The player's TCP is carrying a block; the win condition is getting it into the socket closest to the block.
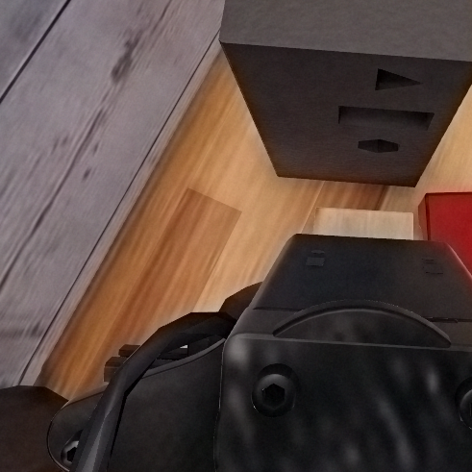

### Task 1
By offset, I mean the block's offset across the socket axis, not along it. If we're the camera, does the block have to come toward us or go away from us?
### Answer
away from us
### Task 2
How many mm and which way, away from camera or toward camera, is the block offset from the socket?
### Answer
8.5 mm toward the camera.
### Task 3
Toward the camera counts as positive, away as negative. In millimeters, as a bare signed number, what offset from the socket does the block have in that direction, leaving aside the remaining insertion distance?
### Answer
8.5
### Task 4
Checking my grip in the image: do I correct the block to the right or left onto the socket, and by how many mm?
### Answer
Right, 4.7 mm
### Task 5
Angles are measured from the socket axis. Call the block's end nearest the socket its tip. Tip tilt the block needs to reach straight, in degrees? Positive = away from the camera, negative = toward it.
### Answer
-17°
